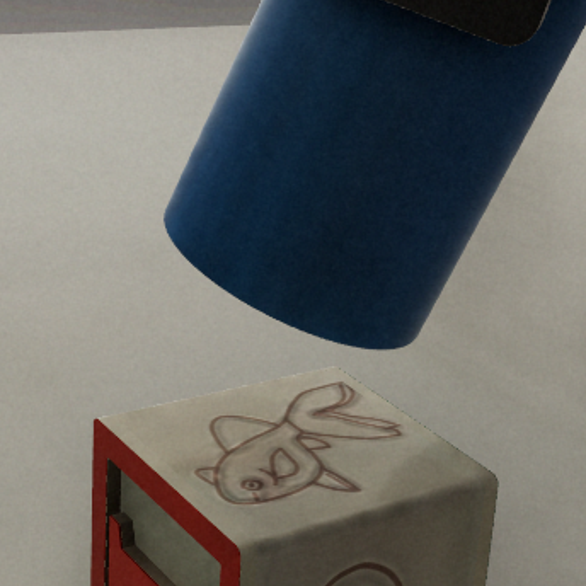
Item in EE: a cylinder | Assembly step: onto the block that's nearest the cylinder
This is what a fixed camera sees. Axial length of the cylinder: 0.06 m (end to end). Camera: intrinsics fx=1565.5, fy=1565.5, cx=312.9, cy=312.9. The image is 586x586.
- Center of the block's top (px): (292, 444)
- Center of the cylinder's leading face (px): (291, 274)
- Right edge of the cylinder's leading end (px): (416, 331)
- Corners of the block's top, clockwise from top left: (90, 413), (332, 362), (502, 476), (240, 548)
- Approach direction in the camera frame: [-0.07, 0.92, 0.38]
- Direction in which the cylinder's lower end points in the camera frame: [-0.43, 0.84, 0.34]
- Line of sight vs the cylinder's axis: 71.2°
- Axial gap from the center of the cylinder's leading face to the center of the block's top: 0.0146 m
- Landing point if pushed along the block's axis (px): (282, 401)
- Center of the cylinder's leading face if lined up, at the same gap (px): (301, 310)

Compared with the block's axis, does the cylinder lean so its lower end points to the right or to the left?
Left

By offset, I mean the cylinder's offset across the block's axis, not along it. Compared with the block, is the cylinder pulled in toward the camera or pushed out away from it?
Pushed out

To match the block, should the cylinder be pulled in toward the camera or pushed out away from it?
Pulled in
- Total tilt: 21.7°
